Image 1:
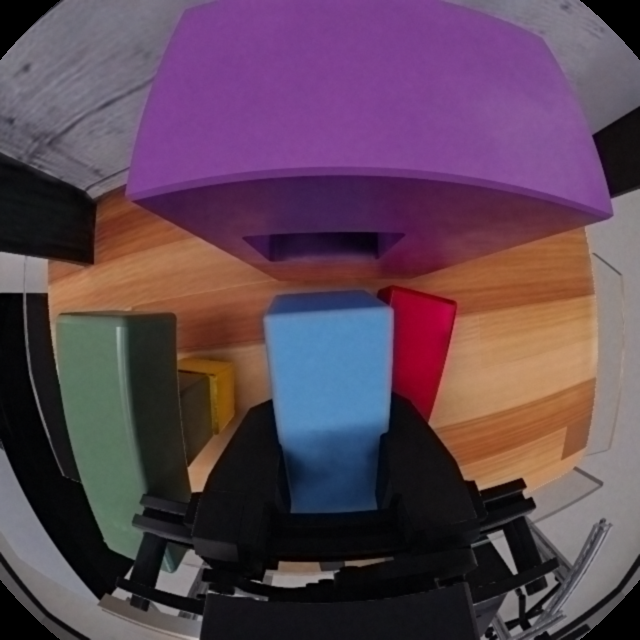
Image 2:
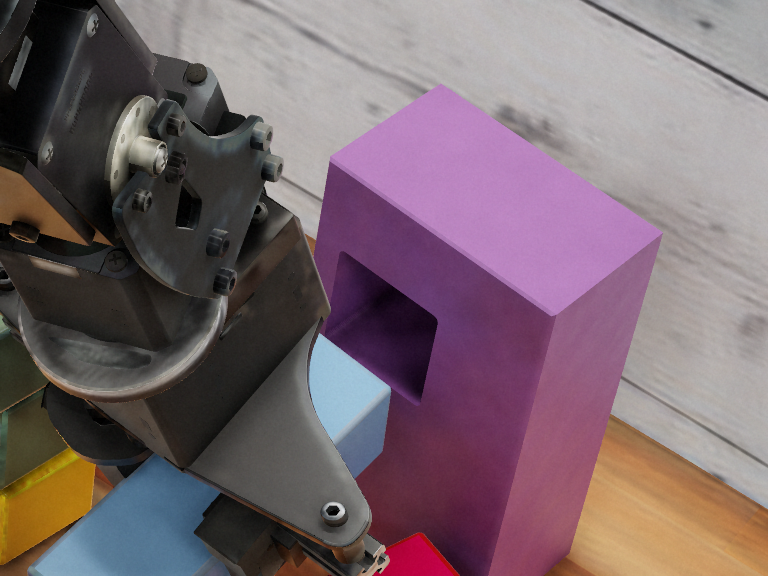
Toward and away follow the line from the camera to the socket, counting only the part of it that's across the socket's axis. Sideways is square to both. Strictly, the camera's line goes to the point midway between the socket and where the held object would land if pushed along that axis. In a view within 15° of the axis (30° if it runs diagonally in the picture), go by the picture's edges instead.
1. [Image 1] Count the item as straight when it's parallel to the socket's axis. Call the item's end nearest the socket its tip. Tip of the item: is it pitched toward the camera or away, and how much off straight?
Toward, 12°

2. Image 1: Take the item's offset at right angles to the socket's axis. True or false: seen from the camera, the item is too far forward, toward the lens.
False

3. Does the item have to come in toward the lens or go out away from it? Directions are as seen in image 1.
in

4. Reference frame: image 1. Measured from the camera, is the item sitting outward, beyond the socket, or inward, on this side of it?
Outward

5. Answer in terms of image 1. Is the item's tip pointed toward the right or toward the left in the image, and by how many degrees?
Toward the left, 2°

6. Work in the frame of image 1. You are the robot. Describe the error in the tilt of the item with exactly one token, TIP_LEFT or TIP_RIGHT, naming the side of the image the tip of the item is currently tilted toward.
TIP_LEFT
